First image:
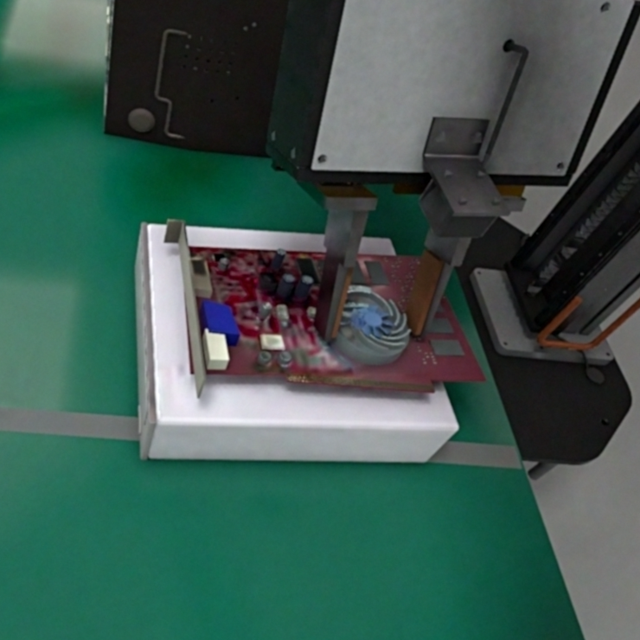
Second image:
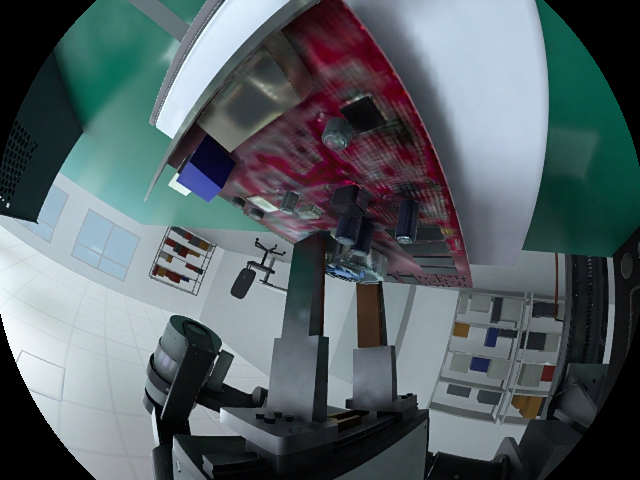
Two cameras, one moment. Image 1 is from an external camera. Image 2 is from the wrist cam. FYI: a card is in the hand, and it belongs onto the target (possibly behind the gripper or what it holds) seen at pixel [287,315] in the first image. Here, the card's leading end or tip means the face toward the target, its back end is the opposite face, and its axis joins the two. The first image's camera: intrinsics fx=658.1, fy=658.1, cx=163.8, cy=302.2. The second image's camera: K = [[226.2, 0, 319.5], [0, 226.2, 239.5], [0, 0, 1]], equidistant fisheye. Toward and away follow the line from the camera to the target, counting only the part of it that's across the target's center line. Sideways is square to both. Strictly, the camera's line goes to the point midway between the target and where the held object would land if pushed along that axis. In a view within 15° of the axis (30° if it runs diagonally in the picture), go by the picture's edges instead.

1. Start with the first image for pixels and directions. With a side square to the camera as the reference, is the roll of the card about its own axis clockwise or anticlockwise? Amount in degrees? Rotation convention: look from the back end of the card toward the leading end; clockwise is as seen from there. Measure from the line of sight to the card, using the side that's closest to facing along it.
34° anticlockwise

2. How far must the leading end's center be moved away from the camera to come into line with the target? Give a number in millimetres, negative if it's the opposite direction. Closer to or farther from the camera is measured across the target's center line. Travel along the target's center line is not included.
0.5

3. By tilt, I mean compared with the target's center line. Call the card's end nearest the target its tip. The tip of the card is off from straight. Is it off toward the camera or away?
toward

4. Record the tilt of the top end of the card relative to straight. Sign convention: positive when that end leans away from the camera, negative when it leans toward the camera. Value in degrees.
2°

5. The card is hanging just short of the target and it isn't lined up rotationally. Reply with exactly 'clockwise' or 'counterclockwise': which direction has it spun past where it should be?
counterclockwise

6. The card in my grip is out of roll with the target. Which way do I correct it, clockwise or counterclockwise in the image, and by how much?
Clockwise, by 3°.
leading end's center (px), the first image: [320, 314]
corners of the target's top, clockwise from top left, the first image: [141, 221], [390, 237], [460, 428], [148, 421]
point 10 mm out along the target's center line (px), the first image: [291, 305]
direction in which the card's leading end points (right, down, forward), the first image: [-0.14, 0.66, 0.74]
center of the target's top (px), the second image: [356, 188]
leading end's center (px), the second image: [347, 232]
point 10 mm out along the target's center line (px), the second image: [350, 208]
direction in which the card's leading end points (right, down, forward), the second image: [0.27, -0.91, 0.31]
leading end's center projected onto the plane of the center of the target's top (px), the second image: [355, 207]
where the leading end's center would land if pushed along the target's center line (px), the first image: [313, 328]

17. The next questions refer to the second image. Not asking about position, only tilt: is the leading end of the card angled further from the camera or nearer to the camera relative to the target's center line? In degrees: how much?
1° further

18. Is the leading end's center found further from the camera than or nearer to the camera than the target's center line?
further

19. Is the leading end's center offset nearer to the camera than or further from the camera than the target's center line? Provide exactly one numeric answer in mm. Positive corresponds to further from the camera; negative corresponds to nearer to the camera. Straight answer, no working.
16.8
